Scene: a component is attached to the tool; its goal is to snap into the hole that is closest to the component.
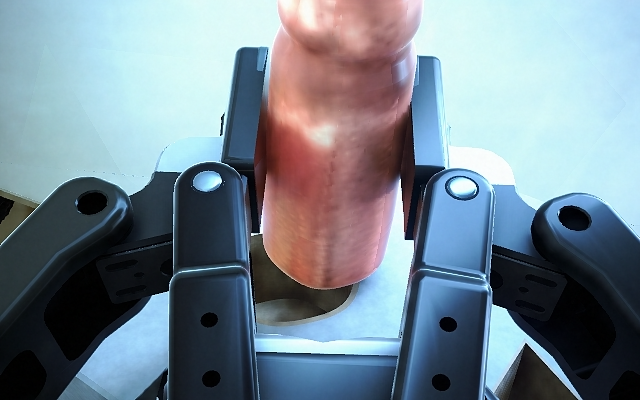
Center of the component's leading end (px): [325, 244]
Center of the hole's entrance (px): [286, 272]
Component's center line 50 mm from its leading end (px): [340, 103]
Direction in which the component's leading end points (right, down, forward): [-0.06, 0.65, 0.76]
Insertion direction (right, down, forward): [-0.05, 0.82, 0.58]
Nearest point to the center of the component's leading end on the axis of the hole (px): [286, 258]
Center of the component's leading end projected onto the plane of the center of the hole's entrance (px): [324, 258]
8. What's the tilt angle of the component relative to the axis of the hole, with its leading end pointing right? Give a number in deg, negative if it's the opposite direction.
-0.8
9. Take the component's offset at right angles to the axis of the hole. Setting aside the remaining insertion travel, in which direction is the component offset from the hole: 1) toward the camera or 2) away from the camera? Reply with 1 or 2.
2
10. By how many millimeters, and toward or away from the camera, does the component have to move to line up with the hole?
6.4 mm toward the camera.
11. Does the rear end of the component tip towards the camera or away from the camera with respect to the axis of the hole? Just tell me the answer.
Towards
